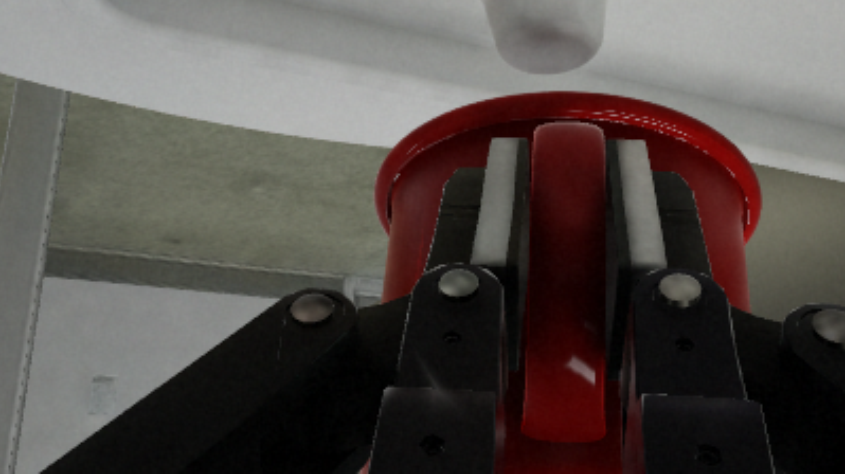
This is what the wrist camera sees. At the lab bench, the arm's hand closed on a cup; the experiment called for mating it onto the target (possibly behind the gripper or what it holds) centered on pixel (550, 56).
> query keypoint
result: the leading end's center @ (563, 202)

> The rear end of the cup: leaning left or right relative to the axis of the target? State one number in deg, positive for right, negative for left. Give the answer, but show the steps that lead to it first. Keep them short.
Leading end at (563, 202)
50 mm back along its center line: (560, 401)
If it were straight, that would be at (580, 412)
The difference has a component of 18.5 px left
At about 4.61 px/mm, that's 18.5 / 4.61 = 4.0 mm
Its rear end leans asin(4.0 / 50) = 5° that way, so its leading end points right
=> -5
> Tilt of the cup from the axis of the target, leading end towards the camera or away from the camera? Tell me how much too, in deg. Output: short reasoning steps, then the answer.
If it were straight, the cup would be seen about 69° from end-on
It's seen about 58° from end-on
Its rear end leans 69 - 58 = 11° towards the camera, so its leading end points away from the camera
=> away, 11 deg
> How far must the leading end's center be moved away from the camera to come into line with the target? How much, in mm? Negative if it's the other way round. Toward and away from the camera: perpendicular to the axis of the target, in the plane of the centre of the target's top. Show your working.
Leading end at (563, 202), target at (550, 56)
Gap along the axis ≈ 40.9 mm
Pushed straight on, it lands at (551, 56)
Its miss has a component of 0.4 px away from the camera
Scale that way ≈ 1.91 px/mm
Offset = 0.4 / 1.91 = 0.2 mm
=> -0.2
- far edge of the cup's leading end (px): (567, 287)
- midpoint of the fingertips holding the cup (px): (566, 189)
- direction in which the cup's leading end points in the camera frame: [0.06, -0.83, 0.56]
